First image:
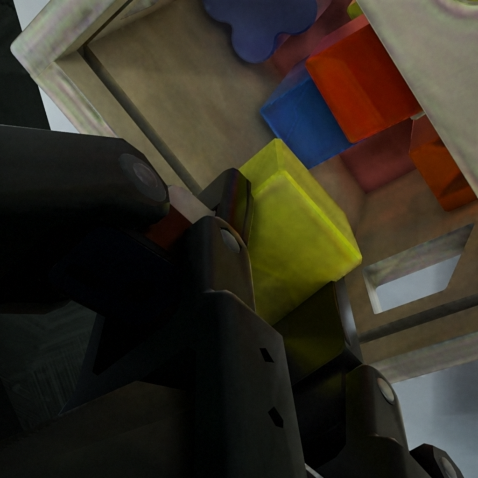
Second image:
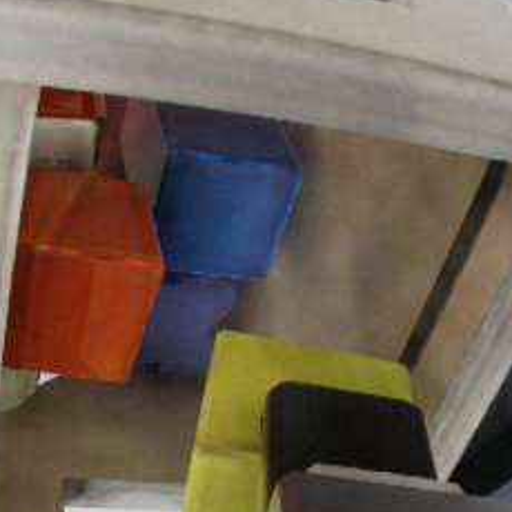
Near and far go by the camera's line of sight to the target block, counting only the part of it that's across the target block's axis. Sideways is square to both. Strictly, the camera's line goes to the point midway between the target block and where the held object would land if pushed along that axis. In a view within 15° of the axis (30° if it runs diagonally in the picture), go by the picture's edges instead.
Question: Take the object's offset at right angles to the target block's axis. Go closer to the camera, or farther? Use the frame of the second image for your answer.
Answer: Farther.
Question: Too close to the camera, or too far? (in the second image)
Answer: Too close.
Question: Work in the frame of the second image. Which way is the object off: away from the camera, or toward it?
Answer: toward
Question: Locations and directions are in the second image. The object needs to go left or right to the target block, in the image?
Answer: Left
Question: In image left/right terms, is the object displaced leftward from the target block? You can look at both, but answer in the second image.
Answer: No
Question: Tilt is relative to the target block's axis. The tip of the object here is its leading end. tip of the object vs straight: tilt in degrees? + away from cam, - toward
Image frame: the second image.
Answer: +11°
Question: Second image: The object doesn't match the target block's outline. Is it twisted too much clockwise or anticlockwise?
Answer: anticlockwise
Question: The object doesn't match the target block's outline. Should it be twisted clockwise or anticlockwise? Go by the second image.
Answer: clockwise
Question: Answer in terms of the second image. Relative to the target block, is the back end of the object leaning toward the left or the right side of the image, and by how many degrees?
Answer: Toward the left side, 14 degrees
